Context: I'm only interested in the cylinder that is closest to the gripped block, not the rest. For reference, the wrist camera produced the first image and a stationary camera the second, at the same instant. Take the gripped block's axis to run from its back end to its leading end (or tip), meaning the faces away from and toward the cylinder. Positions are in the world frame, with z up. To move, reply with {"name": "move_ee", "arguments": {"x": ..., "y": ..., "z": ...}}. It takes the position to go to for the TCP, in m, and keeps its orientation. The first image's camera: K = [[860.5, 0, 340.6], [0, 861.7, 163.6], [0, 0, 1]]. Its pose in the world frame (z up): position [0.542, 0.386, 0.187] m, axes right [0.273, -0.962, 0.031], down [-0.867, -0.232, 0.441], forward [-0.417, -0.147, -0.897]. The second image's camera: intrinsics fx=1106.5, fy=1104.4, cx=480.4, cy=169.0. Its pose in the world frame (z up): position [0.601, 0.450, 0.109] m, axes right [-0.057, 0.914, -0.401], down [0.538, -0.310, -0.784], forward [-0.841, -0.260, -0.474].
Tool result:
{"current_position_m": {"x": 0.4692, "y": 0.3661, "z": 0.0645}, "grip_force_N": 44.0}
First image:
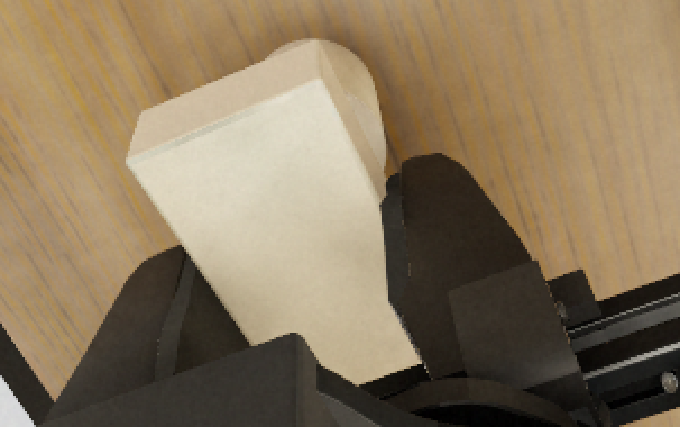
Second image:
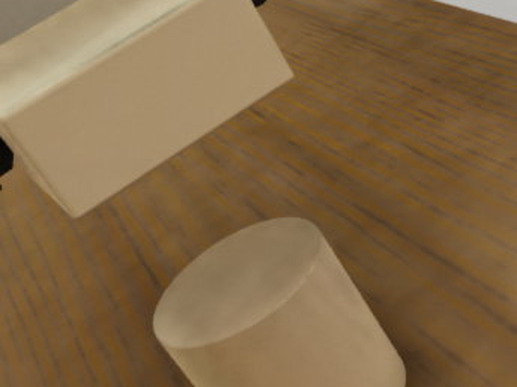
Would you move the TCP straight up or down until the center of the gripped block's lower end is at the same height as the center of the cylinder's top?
{"name": "move_ee", "arguments": {"x": 0.4692, "y": 0.3661, "z": 0.0341}}
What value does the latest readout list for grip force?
44.0 N
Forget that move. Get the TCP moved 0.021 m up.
{"name": "move_ee", "arguments": {"x": 0.4692, "y": 0.3661, "z": 0.0855}}
